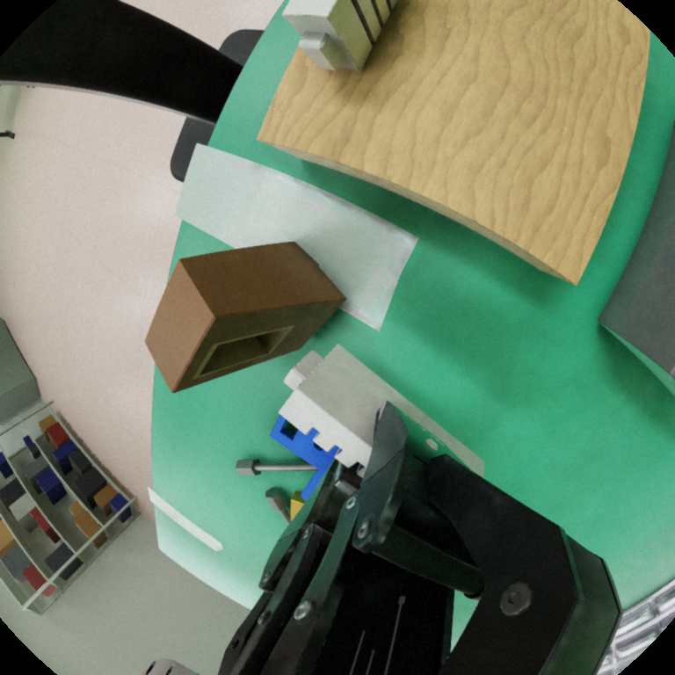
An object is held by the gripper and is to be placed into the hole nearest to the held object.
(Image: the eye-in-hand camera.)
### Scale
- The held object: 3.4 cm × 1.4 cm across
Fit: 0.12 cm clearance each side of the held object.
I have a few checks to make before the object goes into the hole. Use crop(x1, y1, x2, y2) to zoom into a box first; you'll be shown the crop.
crop(130, 180, 410, 460)
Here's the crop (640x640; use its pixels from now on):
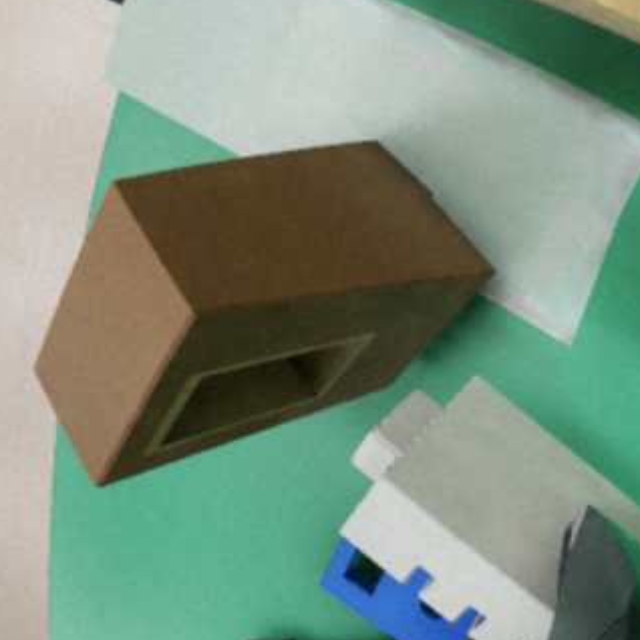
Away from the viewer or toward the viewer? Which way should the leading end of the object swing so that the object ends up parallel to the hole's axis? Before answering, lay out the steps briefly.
If it were straight, the object would be seen about 79° from end-on
It's seen about 84° from end-on
Its back end leans 84 - 79 = 5° away from the viewer, so its leading end points toward the viewer
Answer: away
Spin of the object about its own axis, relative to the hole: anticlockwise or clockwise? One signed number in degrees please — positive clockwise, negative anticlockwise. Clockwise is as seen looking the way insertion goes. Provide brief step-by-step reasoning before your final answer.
Across its leading end, its midline runs from [373, 439] to [395, 406]
Matched to the hole, that would run from [371, 440] to [396, 405]
So it's rolled about 5° anticlockwise
Answer: -5
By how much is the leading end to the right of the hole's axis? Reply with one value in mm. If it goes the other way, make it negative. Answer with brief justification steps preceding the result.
Leading end at [384, 423], hole at [268, 388]
Gap along the axis ≈ 15.1 mm
Pushed straight in, it lands at [327, 349]
Its miss has a component of 71.3 px to the right
Scale that way ≈ 6.33 px/mm
Offset = 71.3 / 6.33 = 11.3 mm
Answer: 11.3
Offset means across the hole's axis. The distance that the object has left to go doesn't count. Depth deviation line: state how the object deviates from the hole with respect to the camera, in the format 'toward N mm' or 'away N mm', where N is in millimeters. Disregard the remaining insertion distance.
away 1.6 mm
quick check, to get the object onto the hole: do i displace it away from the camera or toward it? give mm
toward the camera, 1.6 mm
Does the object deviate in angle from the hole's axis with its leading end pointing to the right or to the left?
left
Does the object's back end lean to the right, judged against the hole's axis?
yes
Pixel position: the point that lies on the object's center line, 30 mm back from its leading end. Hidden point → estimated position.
[535, 545]
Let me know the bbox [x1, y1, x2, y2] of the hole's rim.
[157, 338, 365, 447]
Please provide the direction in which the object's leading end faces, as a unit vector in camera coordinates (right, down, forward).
[-0.78, -0.63, 0.06]
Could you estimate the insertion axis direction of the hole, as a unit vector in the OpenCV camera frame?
[-0.63, -0.76, 0.19]
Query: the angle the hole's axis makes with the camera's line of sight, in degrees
71 deg
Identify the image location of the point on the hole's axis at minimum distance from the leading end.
[324, 465]
